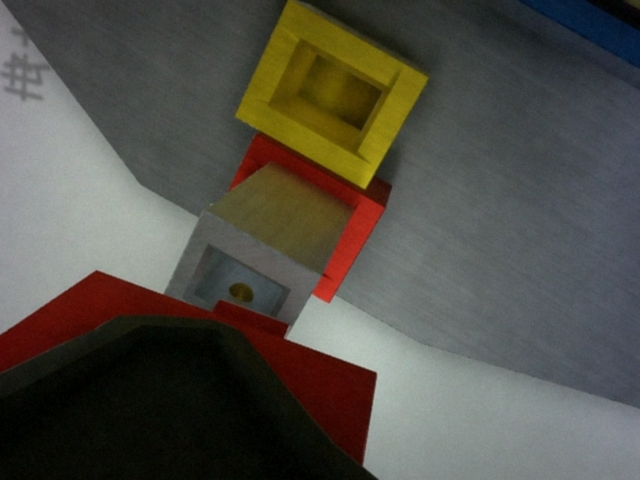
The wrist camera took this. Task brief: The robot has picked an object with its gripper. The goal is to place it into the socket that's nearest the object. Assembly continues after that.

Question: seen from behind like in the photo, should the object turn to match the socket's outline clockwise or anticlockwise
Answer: clockwise
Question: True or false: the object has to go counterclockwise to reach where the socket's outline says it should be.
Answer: False.
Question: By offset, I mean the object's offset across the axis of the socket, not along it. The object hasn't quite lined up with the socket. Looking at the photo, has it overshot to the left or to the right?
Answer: It has overshot to the right.
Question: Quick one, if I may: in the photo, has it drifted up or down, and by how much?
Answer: Down, 4.4 mm
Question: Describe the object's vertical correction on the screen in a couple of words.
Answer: Move it up
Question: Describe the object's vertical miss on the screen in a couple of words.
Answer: Too far down
